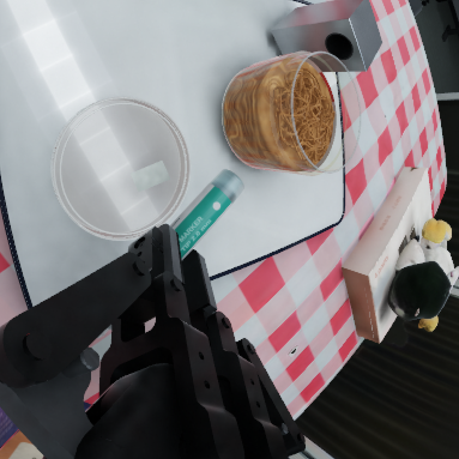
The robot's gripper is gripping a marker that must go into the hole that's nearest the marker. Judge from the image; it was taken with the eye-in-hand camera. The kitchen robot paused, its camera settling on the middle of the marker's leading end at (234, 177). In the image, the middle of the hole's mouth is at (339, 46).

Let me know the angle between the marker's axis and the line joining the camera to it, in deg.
72.3 degrees
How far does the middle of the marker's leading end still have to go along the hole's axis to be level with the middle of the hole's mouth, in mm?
126.7 mm
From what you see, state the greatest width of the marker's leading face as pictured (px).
29 px
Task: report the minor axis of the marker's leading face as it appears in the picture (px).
9 px
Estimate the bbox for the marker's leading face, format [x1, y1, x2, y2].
[223, 167, 246, 187]
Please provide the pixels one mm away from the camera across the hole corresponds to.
1.0
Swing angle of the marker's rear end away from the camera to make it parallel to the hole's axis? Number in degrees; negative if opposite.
-3.7
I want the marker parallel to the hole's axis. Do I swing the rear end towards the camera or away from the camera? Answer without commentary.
Towards
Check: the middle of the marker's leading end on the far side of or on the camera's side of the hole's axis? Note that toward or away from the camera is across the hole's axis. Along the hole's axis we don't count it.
Far side
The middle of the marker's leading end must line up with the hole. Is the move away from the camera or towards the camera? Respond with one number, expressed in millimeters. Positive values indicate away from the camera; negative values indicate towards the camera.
-7.4
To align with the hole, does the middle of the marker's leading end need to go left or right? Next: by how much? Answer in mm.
Right, 0.1 mm
